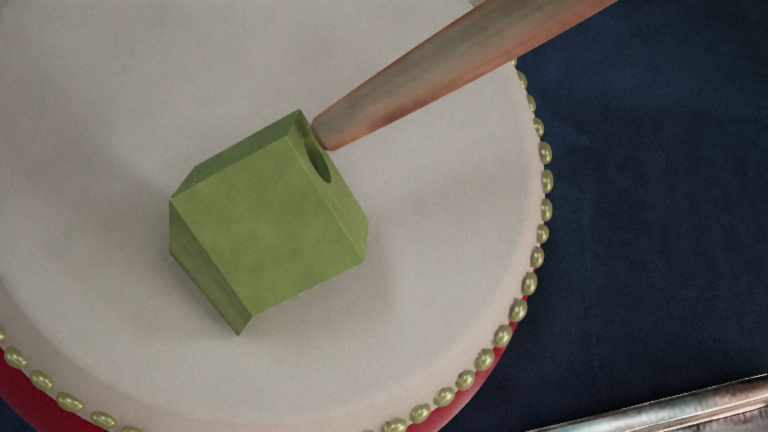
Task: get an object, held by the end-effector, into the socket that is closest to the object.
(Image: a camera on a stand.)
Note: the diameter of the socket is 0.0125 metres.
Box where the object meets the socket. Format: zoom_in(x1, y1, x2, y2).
zoom_in(280, 0, 530, 250)
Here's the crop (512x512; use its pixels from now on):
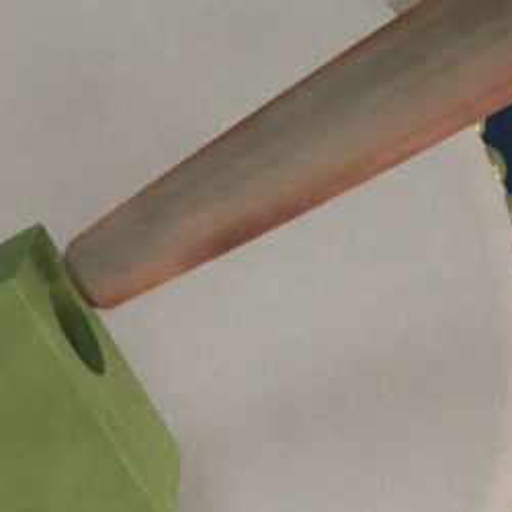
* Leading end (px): (78, 282)
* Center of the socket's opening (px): (77, 328)
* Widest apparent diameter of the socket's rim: 105 px
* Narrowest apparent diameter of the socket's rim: 27 px
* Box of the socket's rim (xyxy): [49, 281, 104, 375]
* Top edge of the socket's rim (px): (52, 281)
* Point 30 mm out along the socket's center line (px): (299, 210)
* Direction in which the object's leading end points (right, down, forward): [-0.86, 0.49, 0.16]
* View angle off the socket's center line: 75 degrees
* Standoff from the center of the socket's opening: 3.1 mm
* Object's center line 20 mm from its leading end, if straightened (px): (226, 202)

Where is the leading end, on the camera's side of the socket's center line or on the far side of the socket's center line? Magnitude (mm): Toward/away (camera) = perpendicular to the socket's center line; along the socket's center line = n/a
Camera's side, 0.9 mm

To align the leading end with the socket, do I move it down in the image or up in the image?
Down

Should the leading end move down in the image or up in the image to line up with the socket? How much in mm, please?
Down, 4.7 mm

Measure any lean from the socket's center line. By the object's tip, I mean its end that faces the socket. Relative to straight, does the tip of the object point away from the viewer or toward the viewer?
toward

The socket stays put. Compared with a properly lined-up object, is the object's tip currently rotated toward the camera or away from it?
The tip is rotated 4° toward the camera.

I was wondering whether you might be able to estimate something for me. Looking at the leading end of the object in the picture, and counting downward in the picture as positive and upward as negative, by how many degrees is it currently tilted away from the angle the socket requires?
+2°

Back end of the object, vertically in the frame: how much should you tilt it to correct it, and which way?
2°, down
